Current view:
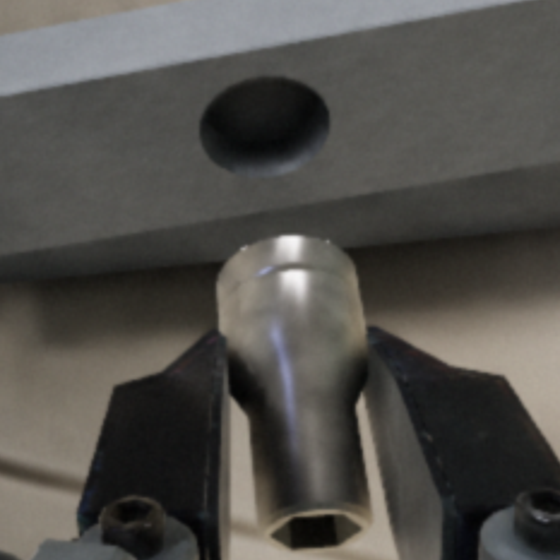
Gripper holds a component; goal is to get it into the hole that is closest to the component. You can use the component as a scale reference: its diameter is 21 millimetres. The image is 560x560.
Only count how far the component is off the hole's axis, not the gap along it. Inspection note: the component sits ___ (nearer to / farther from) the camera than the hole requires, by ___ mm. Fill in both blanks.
Nearer to, 3 mm

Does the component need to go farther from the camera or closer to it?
Farther from the camera, by 3 mm.

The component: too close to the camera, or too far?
Too close

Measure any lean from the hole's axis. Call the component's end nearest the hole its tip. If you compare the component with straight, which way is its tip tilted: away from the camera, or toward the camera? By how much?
Toward the camera, 2 degrees

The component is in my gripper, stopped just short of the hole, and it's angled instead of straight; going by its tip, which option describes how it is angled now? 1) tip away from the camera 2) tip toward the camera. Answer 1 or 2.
2

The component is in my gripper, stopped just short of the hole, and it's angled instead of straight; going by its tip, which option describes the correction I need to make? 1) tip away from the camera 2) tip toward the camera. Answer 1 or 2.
1
